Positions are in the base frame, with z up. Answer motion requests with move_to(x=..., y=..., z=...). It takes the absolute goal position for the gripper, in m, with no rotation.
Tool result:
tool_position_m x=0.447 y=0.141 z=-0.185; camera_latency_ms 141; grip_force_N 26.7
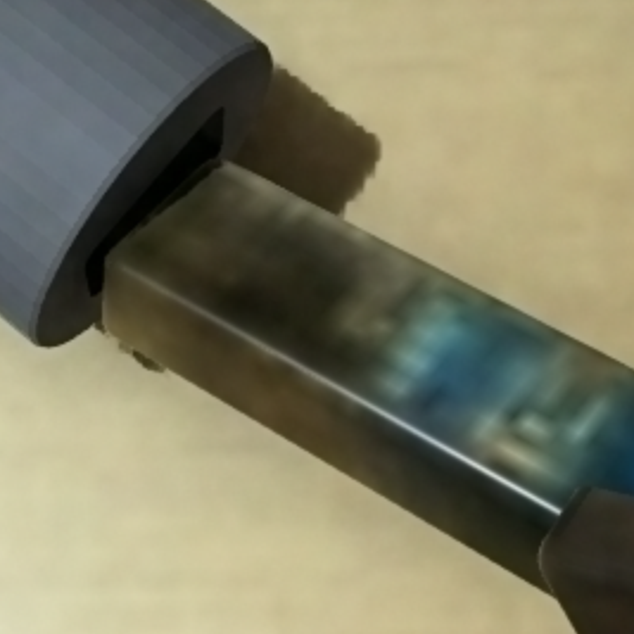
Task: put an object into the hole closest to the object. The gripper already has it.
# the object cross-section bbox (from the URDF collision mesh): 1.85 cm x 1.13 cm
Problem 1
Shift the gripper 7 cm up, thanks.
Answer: move_to(x=0.447, y=0.141, z=-0.115)
